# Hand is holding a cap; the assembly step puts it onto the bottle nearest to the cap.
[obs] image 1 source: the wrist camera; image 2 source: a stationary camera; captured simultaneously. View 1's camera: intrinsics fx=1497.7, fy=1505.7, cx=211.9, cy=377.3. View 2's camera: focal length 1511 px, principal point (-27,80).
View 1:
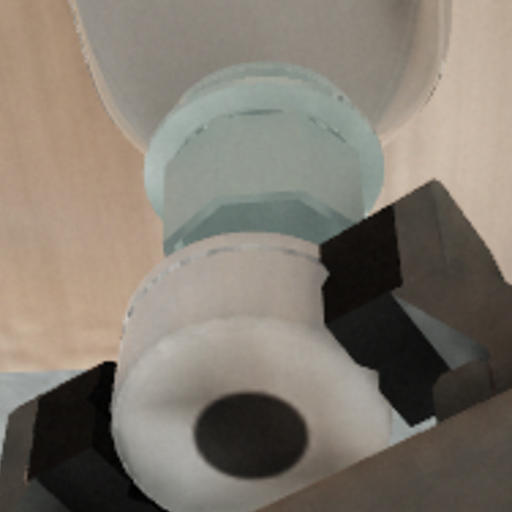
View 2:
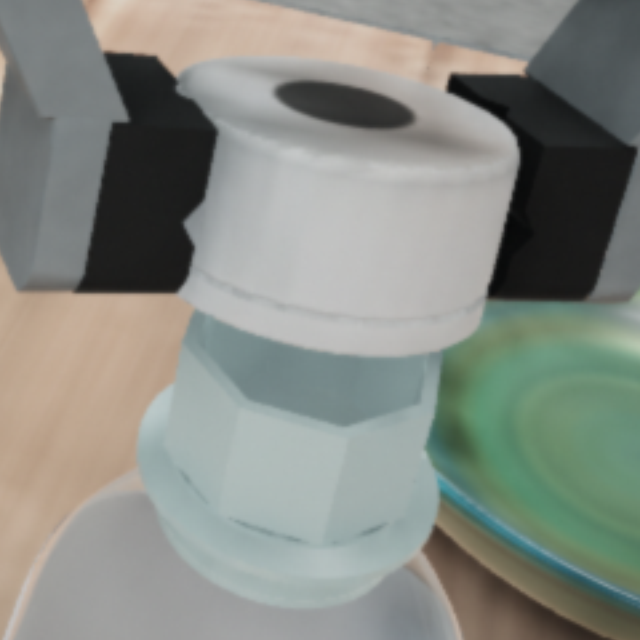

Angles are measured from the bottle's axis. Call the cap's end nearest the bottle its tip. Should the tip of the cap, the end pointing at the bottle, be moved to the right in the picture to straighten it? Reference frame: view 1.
No

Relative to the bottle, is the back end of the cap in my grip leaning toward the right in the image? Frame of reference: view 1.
No

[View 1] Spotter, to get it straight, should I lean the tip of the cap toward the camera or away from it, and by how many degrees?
Toward the camera, 12°

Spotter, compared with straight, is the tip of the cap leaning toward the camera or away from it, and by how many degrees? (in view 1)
Away from the camera, 12°

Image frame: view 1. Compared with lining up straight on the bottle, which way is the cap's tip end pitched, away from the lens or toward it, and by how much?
Away from the lens, 12°

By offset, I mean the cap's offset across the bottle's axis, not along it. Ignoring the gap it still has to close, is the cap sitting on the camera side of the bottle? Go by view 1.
No

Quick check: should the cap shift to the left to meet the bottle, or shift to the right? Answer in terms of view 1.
It should shift to the right.

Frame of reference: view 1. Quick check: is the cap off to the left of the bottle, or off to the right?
It's off to the left.

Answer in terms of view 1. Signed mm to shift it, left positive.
-1.7 mm
